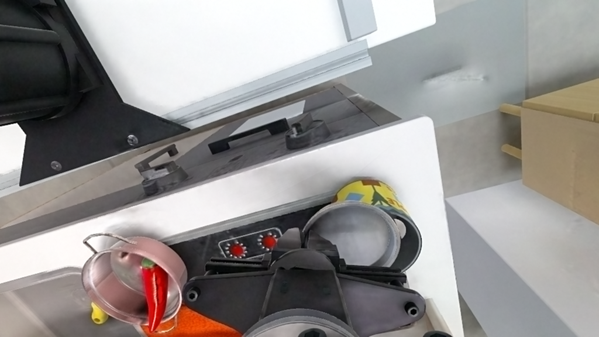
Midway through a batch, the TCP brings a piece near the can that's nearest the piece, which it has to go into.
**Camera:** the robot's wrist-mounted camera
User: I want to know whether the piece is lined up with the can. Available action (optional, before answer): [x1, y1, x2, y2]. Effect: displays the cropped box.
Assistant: [230, 90, 470, 330]
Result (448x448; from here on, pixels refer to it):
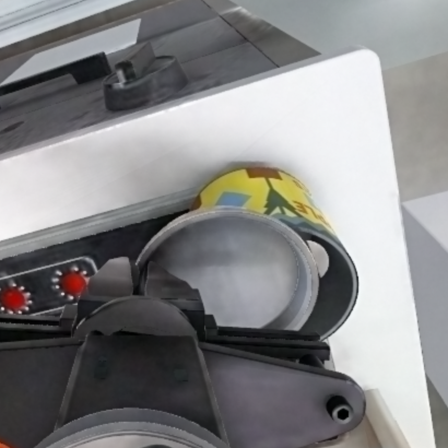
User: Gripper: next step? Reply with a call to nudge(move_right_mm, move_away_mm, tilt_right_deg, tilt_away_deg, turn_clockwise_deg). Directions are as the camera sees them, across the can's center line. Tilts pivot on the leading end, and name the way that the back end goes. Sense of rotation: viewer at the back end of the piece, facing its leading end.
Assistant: nudge(18.1, 21.5, -1, 0, 0)
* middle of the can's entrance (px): [275, 293]
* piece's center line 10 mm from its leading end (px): [224, 292]
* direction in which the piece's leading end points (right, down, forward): [0.04, -0.37, 0.93]
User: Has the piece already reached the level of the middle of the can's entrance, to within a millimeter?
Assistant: no
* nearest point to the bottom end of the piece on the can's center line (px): [281, 309]
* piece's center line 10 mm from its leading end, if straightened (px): [223, 292]
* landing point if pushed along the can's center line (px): [217, 260]
